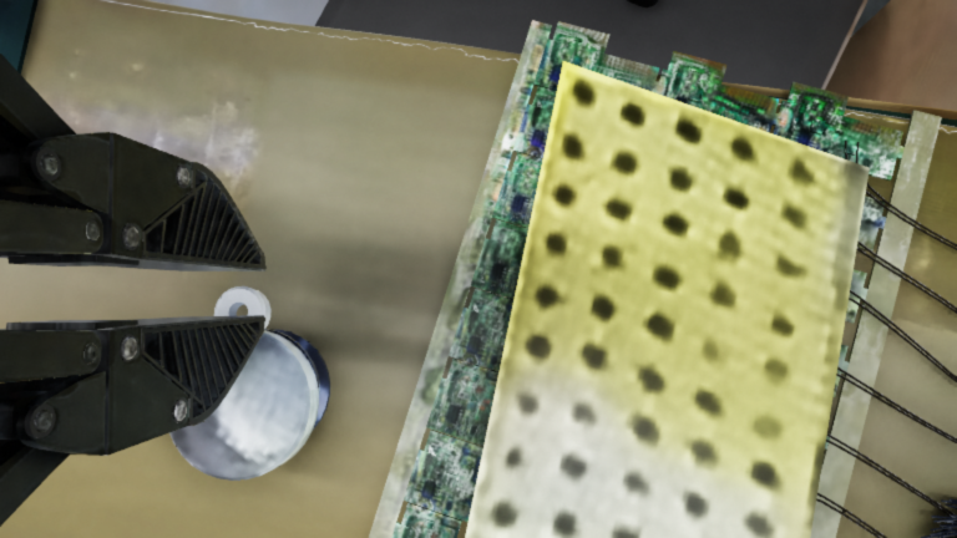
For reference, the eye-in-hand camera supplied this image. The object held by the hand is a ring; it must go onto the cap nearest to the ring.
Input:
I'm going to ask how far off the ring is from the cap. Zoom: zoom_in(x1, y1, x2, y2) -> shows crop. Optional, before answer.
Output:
zoom_in(0, 28, 510, 538)
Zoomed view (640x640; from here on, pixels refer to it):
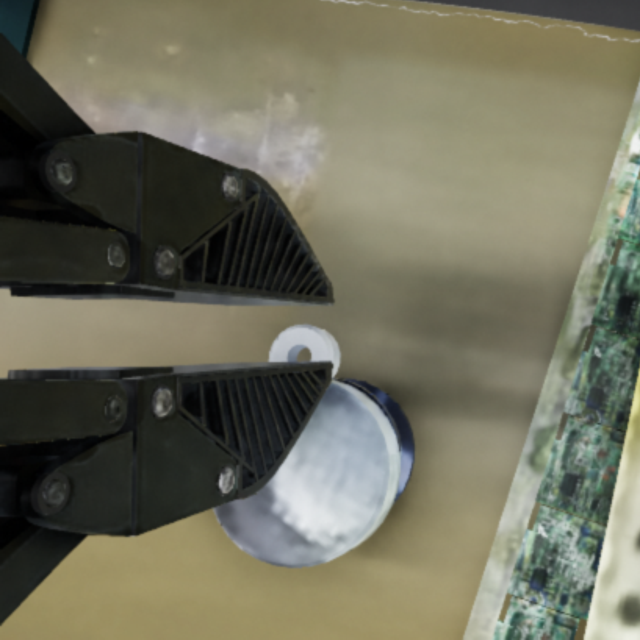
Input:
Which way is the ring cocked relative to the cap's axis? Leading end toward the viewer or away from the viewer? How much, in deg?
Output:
0°
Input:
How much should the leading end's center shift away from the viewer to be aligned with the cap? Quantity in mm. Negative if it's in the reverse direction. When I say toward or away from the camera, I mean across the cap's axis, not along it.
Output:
+5.8
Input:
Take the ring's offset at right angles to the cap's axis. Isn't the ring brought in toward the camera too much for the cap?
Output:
Yes
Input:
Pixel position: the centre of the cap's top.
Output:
[295, 471]
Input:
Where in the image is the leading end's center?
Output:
[308, 359]
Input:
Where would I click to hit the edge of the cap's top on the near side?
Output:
[388, 466]
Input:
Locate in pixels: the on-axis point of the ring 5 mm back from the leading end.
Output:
[299, 356]
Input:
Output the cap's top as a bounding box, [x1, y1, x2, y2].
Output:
[204, 377, 387, 568]
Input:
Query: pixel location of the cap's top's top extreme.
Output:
[294, 376]
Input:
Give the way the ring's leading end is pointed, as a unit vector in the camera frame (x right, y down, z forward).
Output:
[0.08, 0.17, 0.98]
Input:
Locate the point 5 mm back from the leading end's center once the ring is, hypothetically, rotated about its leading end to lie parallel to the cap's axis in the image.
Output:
[299, 358]
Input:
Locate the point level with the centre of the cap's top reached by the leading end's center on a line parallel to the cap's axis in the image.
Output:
[316, 359]
